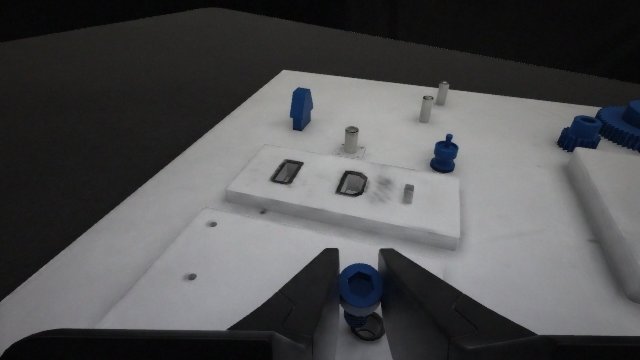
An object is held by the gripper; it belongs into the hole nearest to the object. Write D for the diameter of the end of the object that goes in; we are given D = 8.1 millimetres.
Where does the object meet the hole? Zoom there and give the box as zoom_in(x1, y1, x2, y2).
zoom_in(290, 220, 420, 350)
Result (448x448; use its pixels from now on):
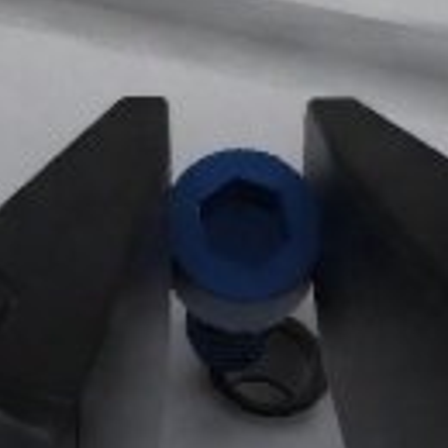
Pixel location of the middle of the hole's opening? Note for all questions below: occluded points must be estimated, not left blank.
(266, 362)
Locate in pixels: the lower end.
(227, 328)
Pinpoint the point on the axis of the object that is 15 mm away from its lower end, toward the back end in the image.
(235, 276)
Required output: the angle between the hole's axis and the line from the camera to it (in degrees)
35
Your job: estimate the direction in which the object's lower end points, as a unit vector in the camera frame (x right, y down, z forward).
[0.03, 0.60, 0.80]
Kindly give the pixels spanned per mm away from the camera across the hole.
8.9
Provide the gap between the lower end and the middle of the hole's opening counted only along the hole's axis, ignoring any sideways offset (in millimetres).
4
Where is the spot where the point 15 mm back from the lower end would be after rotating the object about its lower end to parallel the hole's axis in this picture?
(239, 226)
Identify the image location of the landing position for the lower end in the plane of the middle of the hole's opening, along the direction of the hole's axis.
(224, 356)
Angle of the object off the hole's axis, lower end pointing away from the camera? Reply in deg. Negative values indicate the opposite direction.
+19
